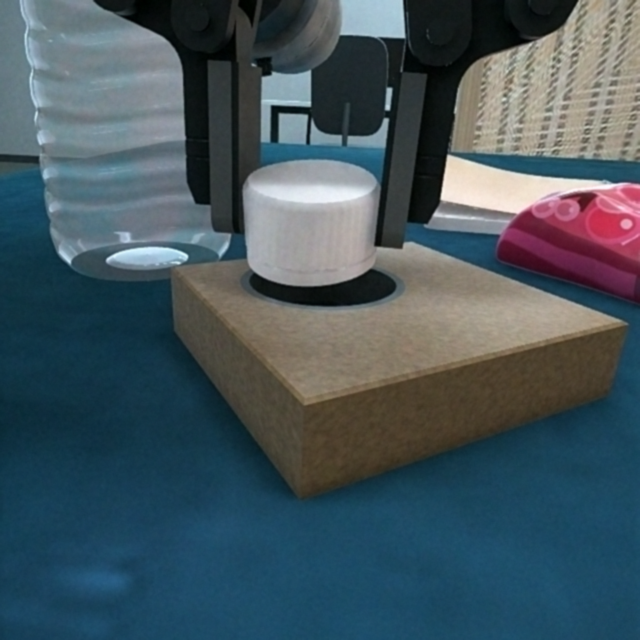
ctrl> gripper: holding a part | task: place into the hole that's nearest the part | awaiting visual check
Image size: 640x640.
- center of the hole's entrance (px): (323, 281)
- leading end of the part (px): (311, 257)
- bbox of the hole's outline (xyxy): [249, 260, 396, 306]
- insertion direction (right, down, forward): [-0.04, 0.93, 0.38]
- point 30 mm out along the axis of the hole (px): (328, 159)
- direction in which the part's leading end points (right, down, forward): [-0.03, 0.83, 0.55]
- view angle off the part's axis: 63°
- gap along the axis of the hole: 6 mm
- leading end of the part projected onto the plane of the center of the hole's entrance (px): (310, 279)
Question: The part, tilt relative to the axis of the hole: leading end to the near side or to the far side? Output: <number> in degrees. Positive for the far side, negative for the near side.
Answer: 11
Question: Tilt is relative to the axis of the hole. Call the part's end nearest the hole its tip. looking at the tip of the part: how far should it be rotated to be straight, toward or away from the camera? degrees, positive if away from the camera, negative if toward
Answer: -11°
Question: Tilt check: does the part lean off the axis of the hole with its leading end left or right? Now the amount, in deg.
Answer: right, 1°
